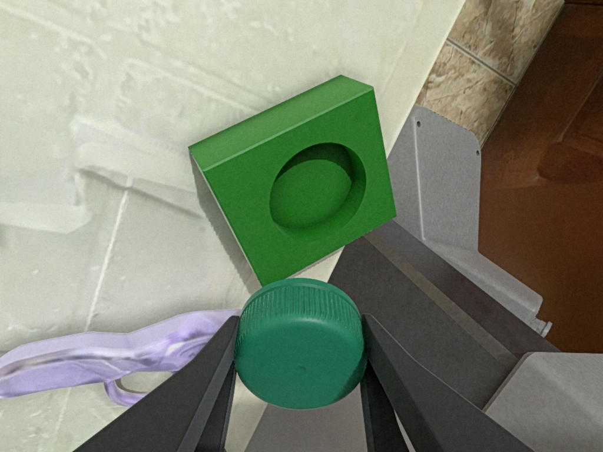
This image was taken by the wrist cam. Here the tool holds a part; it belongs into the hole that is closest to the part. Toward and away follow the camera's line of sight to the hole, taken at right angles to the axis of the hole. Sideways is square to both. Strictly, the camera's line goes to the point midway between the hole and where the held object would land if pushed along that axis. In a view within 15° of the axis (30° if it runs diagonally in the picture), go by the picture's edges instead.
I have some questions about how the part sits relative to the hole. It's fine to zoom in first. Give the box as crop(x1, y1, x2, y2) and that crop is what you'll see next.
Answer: crop(40, 60, 410, 430)
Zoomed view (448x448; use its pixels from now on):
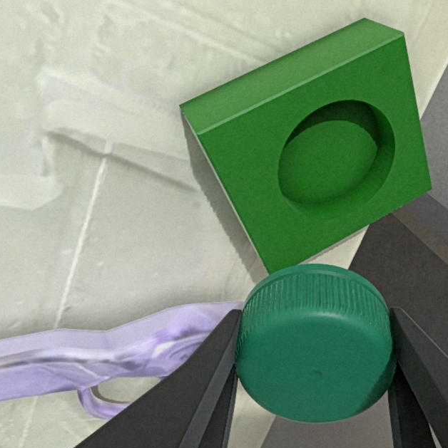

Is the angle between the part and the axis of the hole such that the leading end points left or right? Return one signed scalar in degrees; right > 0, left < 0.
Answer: 19

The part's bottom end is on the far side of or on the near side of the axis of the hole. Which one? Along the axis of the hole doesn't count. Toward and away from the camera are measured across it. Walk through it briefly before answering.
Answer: Leading end at [315, 323], hole at [339, 163]
Gap along the axis ≈ 41.4 mm
Pushed straight in, it lands at [267, 246]
Its miss has a component of 19.5 px to the far side
Scale that way ≈ 2.23 px/mm
Offset = 19.5 / 2.23 = 8.7 mm
So: far side

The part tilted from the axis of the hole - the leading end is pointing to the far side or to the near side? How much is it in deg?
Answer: far side, 16 deg

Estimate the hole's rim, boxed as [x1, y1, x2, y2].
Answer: [278, 99, 395, 219]

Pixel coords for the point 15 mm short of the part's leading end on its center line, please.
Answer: [314, 363]

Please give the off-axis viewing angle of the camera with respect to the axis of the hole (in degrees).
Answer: 38 deg

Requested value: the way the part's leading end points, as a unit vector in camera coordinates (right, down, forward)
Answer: [0.01, -0.48, 0.88]
